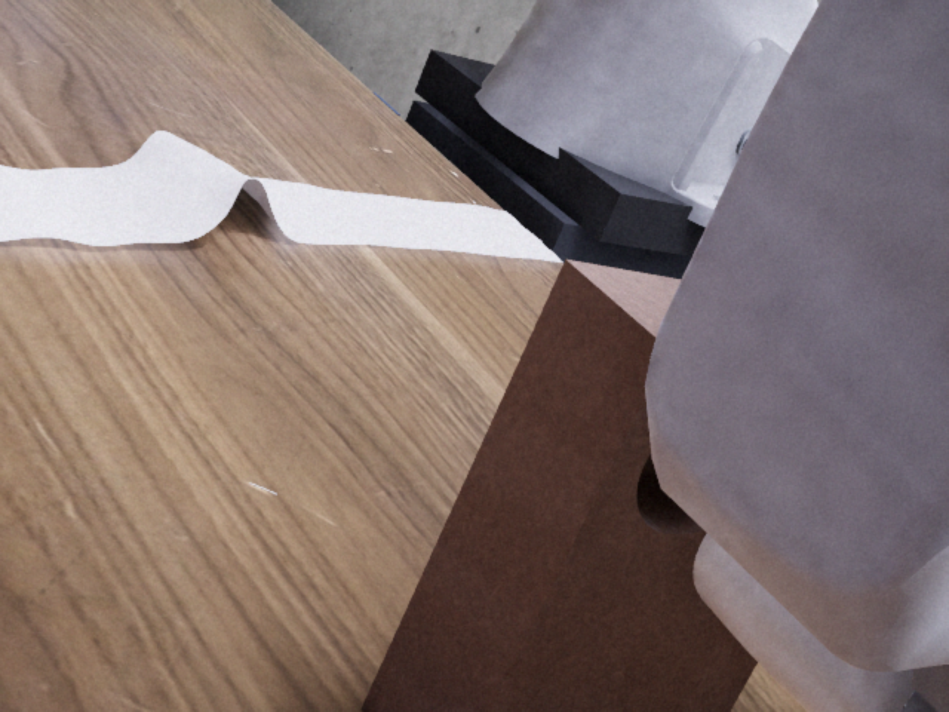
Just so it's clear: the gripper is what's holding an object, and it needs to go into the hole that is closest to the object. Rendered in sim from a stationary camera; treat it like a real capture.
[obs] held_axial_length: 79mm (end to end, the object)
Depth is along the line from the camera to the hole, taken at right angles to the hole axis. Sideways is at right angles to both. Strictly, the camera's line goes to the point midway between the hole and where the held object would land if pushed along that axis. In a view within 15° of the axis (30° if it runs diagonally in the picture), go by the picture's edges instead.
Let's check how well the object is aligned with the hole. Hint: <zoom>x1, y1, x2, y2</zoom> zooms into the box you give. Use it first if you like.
<zoom>490, 282, 920, 712</zoom>
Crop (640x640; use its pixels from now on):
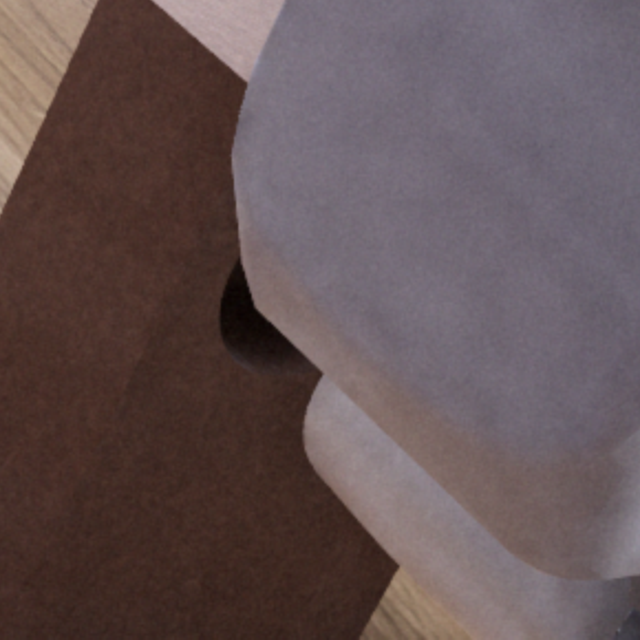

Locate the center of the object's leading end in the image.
(406, 384)

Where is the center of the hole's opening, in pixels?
(328, 275)

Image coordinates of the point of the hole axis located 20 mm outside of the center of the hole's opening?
(432, 372)

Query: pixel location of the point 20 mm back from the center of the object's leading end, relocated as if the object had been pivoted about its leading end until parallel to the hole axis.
(518, 491)

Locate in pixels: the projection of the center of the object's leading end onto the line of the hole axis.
(419, 360)

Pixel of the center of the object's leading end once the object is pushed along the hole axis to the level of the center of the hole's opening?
(315, 298)

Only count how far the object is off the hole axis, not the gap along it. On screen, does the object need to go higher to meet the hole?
Yes

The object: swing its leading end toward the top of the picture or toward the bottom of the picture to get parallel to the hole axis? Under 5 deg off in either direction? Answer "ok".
ok

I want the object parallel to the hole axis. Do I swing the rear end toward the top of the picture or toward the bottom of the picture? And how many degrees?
1 deg up
